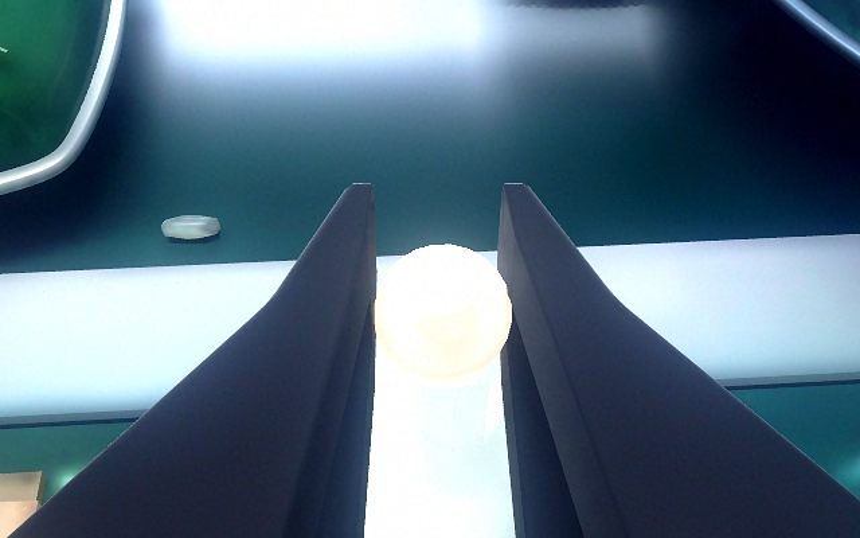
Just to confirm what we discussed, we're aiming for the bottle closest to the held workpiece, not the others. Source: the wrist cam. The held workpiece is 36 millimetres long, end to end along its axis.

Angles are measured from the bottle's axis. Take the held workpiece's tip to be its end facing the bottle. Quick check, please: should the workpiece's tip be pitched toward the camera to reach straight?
Yes
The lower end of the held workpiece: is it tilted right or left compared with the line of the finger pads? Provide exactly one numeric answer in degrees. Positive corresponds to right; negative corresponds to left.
1
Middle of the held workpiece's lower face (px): [438, 325]
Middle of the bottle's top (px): [459, 349]
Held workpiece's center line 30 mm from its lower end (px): [440, 296]
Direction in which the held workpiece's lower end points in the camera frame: [0.00, 0.16, 0.99]
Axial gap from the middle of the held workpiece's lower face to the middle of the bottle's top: 5.6 mm
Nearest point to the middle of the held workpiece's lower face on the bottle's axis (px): [460, 325]
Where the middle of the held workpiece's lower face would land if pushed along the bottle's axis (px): [437, 349]
